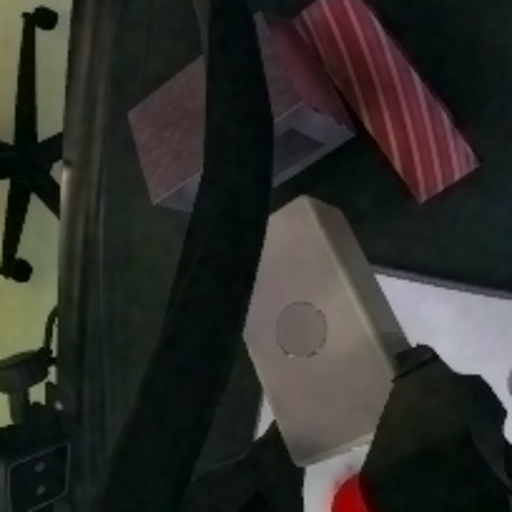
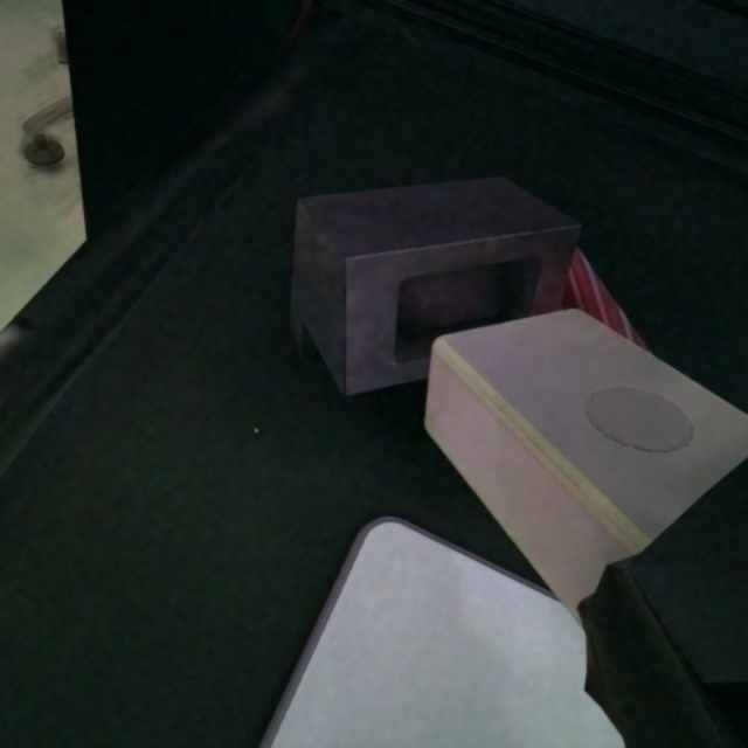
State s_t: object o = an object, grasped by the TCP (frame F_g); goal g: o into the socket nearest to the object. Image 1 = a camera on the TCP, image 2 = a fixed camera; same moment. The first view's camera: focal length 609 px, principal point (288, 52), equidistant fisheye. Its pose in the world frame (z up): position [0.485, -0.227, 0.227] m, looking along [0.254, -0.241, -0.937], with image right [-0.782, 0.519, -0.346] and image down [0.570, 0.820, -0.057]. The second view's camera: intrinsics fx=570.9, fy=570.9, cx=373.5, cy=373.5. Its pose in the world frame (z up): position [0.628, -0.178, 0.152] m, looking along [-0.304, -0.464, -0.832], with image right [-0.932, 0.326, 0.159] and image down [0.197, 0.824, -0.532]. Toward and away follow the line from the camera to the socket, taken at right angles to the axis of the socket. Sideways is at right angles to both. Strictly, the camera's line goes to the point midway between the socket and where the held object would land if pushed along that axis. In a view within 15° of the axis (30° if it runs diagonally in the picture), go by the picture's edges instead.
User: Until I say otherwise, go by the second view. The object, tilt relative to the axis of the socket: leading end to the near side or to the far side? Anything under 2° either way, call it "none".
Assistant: none
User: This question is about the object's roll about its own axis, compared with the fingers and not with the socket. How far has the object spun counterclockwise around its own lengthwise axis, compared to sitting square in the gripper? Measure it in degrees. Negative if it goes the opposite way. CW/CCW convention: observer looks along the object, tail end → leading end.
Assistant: -0.8
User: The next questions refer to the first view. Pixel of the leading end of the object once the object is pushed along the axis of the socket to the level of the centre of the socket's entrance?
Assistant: (254, 173)
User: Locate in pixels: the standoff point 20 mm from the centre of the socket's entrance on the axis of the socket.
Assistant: (283, 221)
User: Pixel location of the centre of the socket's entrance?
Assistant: (260, 167)
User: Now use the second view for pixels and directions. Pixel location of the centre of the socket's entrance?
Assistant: (467, 310)
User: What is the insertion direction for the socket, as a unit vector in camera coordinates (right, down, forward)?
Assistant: [-0.36, -0.57, 0.74]
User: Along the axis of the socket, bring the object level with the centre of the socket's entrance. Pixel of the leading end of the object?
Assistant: (454, 317)
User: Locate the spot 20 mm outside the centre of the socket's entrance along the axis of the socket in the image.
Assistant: (512, 356)
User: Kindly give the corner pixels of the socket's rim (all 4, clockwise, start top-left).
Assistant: (399, 278), (543, 255), (525, 337), (393, 364)
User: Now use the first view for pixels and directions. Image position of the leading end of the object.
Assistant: (276, 228)
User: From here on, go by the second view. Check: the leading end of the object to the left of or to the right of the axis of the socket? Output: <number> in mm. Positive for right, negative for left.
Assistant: -3.4
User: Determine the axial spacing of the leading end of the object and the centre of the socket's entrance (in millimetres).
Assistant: 20.3
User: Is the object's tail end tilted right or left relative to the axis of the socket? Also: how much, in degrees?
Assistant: 3.5° right
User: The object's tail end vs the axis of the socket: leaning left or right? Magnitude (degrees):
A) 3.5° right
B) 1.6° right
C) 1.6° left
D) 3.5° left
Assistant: A
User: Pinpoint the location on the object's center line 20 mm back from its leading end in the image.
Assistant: (557, 418)
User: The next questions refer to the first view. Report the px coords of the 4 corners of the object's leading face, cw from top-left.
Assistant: (211, 249), (304, 190), (339, 206), (253, 259)
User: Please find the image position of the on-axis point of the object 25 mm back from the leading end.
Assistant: (306, 299)
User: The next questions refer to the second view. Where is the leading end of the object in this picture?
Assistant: (498, 364)
